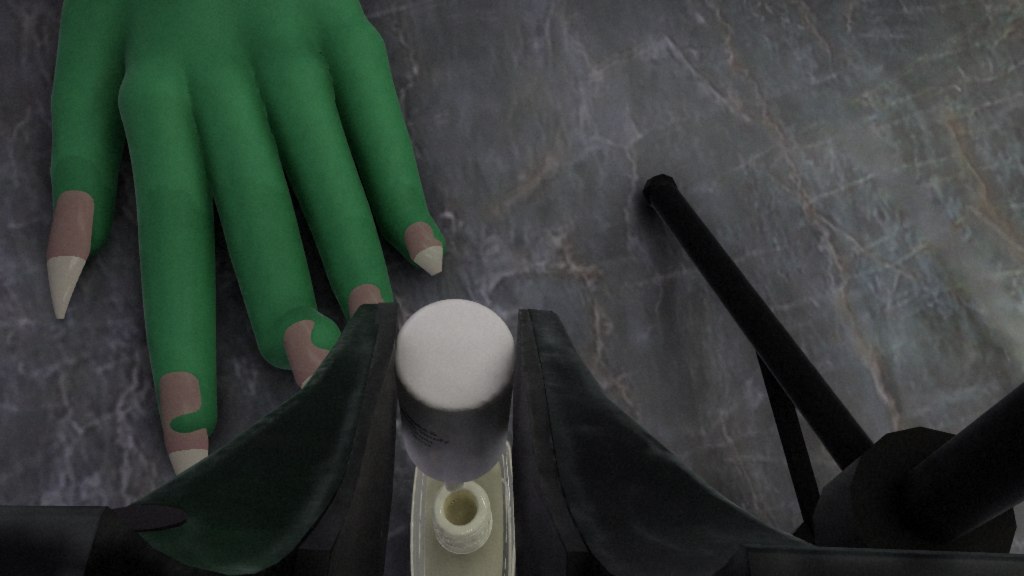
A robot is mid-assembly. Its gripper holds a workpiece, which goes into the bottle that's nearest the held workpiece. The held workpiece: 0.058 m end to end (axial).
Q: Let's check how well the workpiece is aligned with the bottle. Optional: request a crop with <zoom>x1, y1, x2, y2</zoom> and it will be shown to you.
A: <zoom>370, 410, 520, 560</zoom>
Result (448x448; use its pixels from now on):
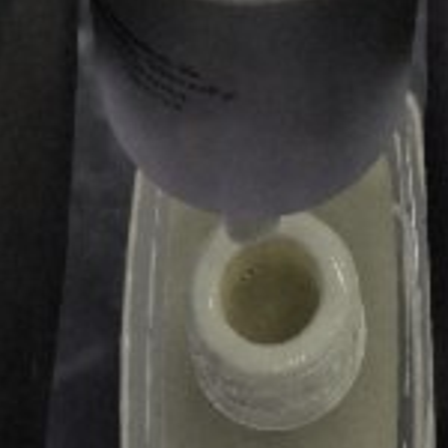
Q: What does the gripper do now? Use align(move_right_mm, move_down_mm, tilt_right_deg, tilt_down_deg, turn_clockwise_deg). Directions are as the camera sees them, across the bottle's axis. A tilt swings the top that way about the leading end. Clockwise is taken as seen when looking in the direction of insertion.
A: align(0.5, -0.9, -1, 2, 0)
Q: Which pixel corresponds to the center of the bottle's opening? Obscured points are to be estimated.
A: (270, 290)
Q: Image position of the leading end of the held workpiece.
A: (256, 224)
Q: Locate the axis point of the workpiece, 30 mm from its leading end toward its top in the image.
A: (255, 51)
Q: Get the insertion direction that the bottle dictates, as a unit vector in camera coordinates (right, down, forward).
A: [-0.03, 0.42, 0.91]
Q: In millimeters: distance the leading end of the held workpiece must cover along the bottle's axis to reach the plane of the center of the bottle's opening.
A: Unclear from nearly end-on: roughly 4 to 26 mm. A look from the side would settle it.
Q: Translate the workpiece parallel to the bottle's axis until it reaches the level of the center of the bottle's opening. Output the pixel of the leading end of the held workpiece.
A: (262, 303)
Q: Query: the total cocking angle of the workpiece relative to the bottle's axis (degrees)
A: 2.1°
